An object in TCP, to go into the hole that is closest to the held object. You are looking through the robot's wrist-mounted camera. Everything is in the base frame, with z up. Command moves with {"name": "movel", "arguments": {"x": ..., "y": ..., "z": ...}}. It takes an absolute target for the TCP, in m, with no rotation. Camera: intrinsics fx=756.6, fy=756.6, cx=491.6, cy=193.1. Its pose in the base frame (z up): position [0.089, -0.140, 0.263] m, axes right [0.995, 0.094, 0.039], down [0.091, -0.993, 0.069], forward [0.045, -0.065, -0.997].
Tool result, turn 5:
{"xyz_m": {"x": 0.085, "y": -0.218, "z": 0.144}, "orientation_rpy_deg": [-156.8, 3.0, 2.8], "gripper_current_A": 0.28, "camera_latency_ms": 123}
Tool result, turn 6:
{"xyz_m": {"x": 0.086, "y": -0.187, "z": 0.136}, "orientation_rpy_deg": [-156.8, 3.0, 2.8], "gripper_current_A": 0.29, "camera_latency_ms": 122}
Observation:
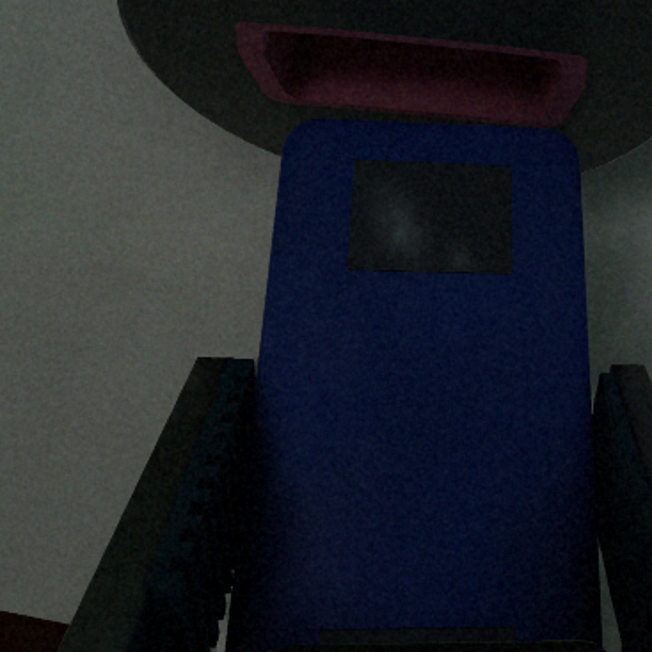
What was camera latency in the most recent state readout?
122 ms

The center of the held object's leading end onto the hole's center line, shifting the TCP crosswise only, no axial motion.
{"name": "movel", "arguments": {"x": 0.081, "y": -0.185, "z": 0.140}}

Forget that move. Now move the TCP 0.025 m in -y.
{"name": "movel", "arguments": {"x": 0.086, "y": -0.212, "z": 0.136}}

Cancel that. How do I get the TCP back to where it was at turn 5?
{"name": "movel", "arguments": {"x": 0.085, "y": -0.218, "z": 0.144}}
